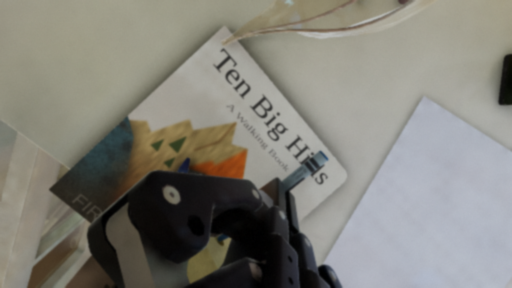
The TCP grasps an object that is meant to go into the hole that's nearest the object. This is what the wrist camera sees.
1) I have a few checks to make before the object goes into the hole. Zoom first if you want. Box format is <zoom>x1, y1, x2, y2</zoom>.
<zoom>170, 180, 270, 280</zoom>
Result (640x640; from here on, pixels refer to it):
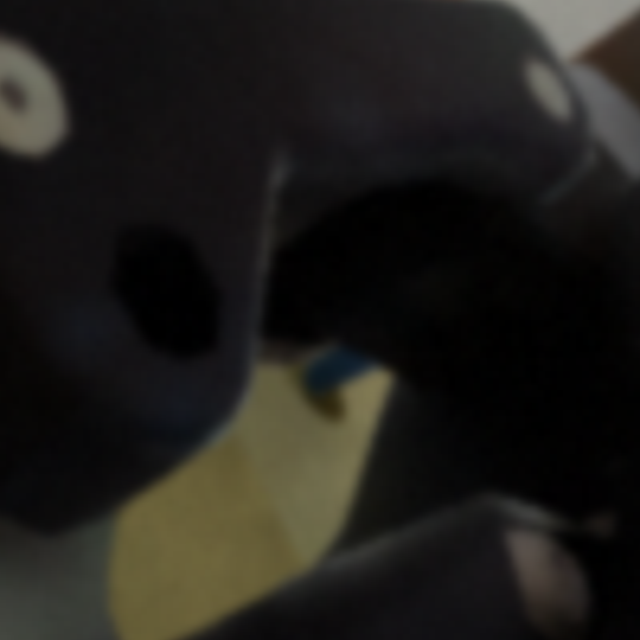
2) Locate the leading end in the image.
[307, 385]
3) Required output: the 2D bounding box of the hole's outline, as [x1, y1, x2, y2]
[283, 342, 345, 422]
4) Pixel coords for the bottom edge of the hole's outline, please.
[342, 420]
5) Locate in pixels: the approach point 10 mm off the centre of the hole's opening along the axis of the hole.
[384, 323]
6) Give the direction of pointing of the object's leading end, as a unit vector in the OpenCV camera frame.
[-0.76, 0.64, 0.10]
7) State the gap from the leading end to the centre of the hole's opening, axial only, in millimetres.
2 mm
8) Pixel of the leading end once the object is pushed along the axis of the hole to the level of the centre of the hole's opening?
[296, 395]
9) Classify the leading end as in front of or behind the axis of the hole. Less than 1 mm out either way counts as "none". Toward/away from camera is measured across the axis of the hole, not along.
in front
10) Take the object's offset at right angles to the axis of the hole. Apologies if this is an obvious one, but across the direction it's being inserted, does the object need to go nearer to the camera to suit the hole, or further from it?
further
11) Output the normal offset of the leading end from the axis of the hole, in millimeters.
6 mm
